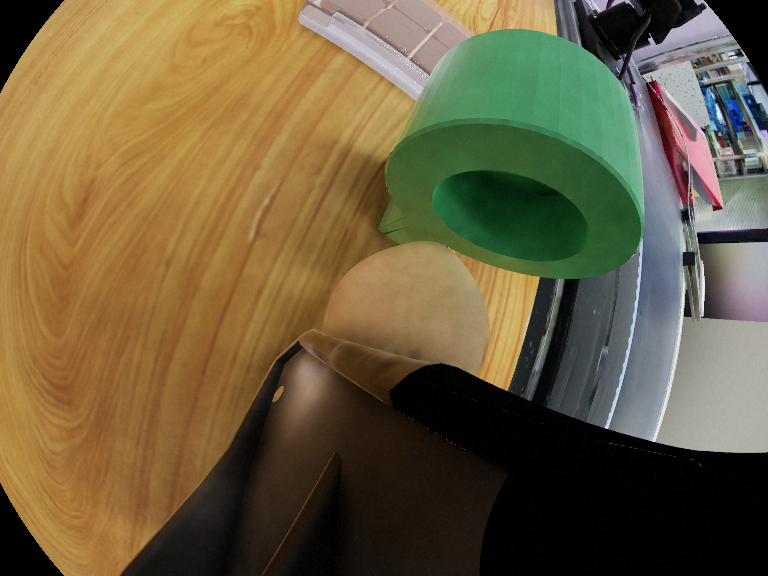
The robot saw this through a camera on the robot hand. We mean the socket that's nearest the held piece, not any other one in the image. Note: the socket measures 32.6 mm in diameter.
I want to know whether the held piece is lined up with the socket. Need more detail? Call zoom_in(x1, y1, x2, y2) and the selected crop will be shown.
zoom_in(260, 10, 680, 430)
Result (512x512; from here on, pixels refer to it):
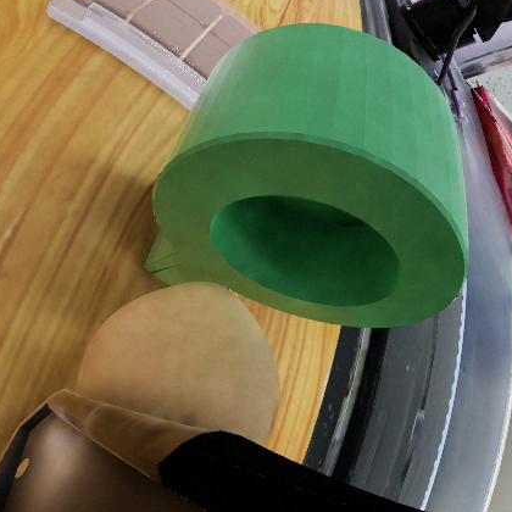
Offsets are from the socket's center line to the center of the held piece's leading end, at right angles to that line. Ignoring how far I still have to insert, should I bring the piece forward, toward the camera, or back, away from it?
I should bring it forward.
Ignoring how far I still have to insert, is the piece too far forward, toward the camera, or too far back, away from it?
It's too far back.
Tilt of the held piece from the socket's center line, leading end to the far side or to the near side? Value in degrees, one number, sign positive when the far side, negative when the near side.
-1
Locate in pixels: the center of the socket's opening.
x=303, y=260
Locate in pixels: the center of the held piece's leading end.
x=217, y=286
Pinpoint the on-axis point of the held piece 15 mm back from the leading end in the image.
x=186, y=370
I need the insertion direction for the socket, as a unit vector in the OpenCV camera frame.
[0.36, -0.92, 0.16]
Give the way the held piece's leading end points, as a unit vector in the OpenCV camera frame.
[0.37, -0.92, 0.14]
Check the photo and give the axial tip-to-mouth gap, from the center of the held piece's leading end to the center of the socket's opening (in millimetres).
7.8 mm
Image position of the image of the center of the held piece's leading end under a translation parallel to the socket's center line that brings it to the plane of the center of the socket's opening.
x=231, y=247
